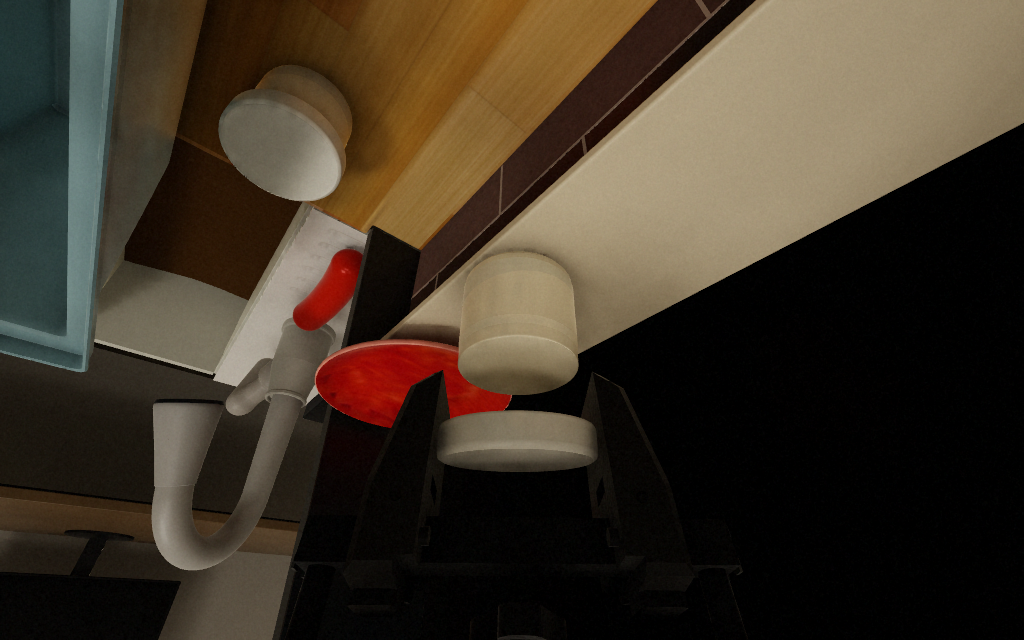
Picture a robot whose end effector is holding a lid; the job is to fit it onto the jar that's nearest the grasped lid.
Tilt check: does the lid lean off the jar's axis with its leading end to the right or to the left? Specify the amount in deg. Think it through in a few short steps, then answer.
Leading end at (517, 430)
10 mm back along its center line: (517, 466)
If it were straight, that would be at (516, 465)
The difference has a component of 0.2 px to the right
At about 3.61 px/mm, that's 0.2 / 3.61 = 0.1 mm
Its tail end leans asin(0.1 / 10) = 1° that way, so its leading end points to the left
=> 1° left
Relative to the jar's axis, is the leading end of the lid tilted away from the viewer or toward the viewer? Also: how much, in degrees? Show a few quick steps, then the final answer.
If it were straight, the lid would be seen about 69° from end-on
It's seen about 78° from end-on
Its tail end leans 78 - 69 = 9° away from the viewer, so its leading end points toward the viewer
=> 9° toward
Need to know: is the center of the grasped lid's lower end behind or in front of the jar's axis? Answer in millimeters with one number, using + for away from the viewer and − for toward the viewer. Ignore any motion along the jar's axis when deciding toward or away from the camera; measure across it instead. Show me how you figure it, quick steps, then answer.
Leading end at (517, 430), jar at (518, 369)
Gap along the axis ≈ 21.7 mm
Pushed straight on, it lands at (517, 364)
Its miss has a component of 4.7 px toward the viewer
Scale that way ≈ 1.52 px/mm
Offset = 4.7 / 1.52 = 3.1 mm
=> -3.1
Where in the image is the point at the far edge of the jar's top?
(517, 395)
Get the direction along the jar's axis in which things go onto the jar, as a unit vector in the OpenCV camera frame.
[0.01, -0.81, 0.58]
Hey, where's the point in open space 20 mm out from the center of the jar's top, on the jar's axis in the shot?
(517, 428)
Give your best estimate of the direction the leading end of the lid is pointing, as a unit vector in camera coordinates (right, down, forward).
[0.01, -0.89, 0.45]
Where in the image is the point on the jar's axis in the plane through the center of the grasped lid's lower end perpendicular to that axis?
(517, 434)
